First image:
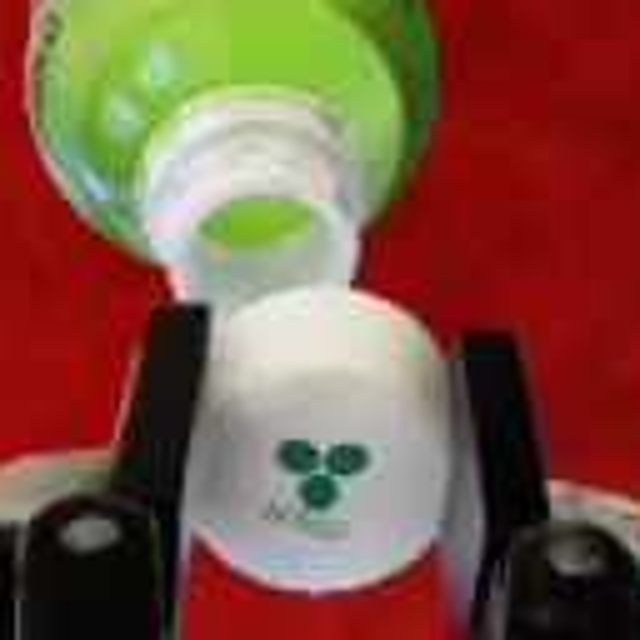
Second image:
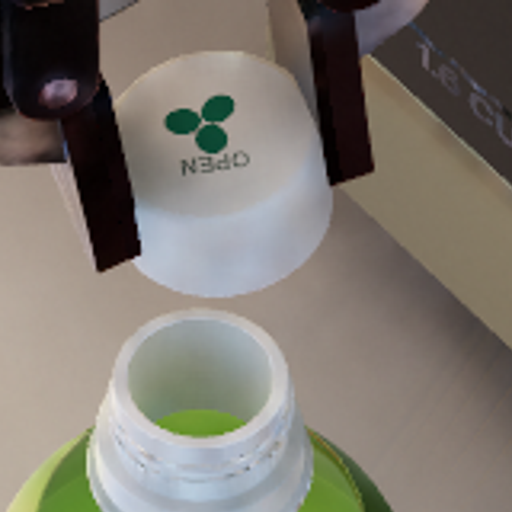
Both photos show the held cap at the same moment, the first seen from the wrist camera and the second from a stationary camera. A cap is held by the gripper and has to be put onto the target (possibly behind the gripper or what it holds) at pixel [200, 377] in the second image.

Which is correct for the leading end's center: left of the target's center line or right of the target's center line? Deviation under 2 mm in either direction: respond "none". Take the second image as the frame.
Right
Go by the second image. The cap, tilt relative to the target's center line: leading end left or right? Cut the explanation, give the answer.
Right
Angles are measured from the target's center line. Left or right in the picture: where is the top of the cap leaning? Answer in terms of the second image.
Left
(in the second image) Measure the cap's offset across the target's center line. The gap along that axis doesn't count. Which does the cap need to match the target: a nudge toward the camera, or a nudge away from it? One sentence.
It needs a nudge toward the camera.
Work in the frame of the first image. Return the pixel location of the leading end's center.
(322, 394)
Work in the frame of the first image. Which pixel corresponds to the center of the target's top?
(263, 262)
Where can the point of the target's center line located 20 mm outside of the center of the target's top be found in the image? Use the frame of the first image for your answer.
(275, 344)
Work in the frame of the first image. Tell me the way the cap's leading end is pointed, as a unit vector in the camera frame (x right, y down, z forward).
[-0.07, -0.42, 0.91]
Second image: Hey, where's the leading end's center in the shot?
(224, 211)
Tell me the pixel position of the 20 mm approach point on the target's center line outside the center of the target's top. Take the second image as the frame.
(200, 291)
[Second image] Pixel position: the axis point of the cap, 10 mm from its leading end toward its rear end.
(216, 167)
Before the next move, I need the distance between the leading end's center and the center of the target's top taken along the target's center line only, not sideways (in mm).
34
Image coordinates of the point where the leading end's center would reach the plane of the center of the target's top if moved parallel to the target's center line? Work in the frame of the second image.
(222, 359)
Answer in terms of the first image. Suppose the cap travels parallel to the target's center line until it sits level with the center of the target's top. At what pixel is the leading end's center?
(294, 250)
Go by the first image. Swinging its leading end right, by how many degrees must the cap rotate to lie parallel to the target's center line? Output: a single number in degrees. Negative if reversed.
-7
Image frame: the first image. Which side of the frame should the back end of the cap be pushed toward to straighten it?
Right
